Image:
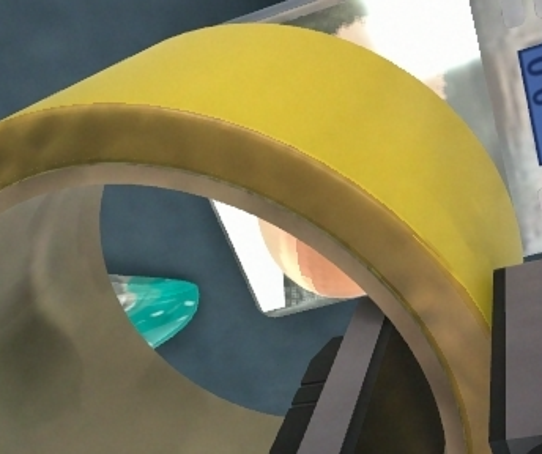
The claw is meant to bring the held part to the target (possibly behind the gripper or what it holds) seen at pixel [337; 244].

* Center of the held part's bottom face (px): [275, 267]
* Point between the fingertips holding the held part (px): [469, 362]
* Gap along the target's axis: 34 mm
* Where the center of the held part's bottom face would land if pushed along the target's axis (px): [291, 191]
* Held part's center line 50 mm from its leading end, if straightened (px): [235, 450]

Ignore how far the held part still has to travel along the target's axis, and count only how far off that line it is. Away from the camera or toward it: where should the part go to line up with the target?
Away from it

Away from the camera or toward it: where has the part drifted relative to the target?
Toward it

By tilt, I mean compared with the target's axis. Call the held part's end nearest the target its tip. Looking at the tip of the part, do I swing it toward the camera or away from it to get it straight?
Toward

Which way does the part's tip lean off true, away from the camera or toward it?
Away

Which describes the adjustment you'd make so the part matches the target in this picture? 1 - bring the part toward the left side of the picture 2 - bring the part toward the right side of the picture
2

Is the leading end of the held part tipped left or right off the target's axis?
Right

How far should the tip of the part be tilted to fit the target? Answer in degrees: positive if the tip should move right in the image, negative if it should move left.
-10°
